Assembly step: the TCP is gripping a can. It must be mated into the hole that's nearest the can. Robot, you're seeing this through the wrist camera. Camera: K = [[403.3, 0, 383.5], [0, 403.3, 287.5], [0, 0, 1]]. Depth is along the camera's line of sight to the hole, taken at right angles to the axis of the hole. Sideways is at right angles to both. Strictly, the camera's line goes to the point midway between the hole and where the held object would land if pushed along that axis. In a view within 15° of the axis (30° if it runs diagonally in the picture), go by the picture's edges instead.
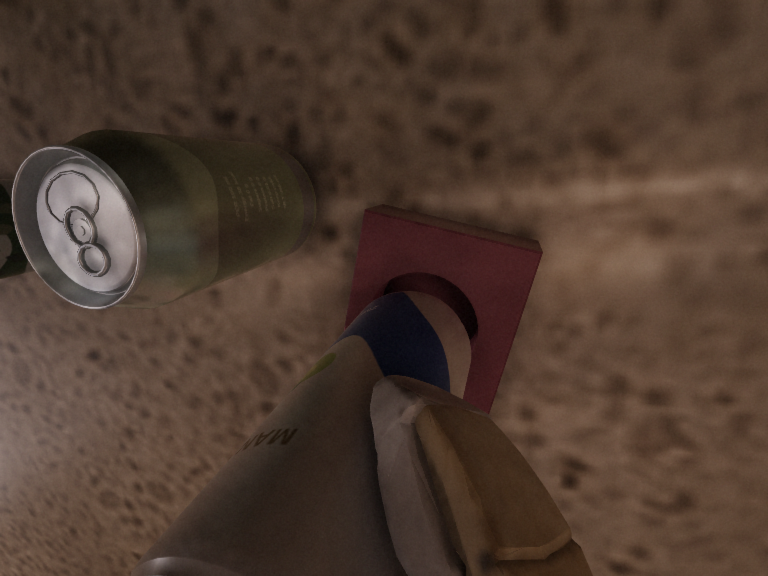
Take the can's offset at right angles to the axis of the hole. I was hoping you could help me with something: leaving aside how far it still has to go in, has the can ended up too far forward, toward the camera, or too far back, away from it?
forward
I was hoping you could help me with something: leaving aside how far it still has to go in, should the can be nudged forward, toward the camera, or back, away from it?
back
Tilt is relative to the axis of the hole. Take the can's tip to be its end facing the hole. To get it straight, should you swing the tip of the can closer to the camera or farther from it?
farther
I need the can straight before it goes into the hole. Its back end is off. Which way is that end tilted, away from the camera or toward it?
Away from the camera.
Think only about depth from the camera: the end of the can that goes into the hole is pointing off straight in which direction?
Toward the camera
